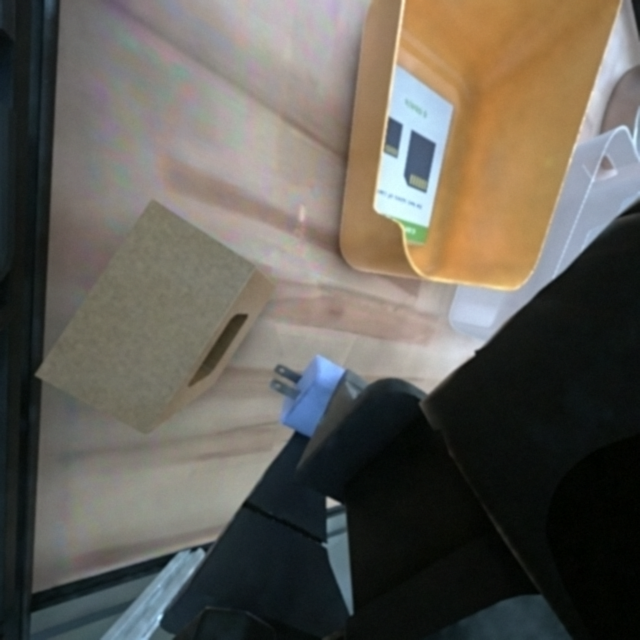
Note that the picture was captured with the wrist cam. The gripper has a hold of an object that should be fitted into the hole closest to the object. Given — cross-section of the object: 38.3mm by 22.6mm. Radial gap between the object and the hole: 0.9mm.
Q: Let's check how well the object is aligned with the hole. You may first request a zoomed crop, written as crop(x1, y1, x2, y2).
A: crop(130, 210, 380, 460)
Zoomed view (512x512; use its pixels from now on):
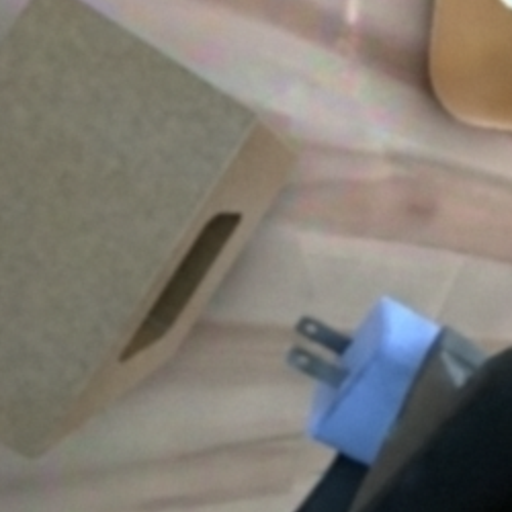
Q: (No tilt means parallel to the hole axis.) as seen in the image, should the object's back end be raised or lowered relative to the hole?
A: it should be lowered.
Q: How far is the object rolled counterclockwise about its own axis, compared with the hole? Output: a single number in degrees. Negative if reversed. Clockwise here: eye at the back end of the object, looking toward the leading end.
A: 17
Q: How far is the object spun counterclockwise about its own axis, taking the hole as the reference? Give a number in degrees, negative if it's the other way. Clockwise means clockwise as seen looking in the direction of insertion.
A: 17
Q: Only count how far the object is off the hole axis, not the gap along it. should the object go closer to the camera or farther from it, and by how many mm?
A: closer to the camera, 3.3 mm
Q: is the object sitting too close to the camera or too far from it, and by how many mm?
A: too far from the camera, 3.3 mm
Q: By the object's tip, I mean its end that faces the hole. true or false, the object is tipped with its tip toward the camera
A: true
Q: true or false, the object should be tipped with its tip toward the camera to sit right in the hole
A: false
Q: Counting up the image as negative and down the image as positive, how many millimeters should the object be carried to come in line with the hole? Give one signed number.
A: +1.9 mm
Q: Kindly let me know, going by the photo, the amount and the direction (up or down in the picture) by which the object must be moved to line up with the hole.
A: Down, 1.9 mm
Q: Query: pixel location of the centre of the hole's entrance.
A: [187, 281]
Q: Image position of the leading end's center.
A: [294, 335]
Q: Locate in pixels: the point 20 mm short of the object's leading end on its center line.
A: [358, 369]
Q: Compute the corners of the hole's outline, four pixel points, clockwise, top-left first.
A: [213, 212], [246, 212], [167, 334], [110, 370]
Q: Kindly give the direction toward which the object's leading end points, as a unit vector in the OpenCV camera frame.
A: [-0.82, -0.52, -0.23]
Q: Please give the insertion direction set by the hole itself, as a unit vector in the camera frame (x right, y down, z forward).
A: [-0.84, -0.54, -0.08]
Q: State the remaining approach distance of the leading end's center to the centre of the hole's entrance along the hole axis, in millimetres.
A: 29.3 mm
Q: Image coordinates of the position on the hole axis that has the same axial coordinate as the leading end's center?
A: [290, 342]
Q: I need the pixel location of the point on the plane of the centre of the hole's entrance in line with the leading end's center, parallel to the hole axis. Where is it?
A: [195, 276]
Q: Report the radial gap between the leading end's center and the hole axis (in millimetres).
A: 3.8
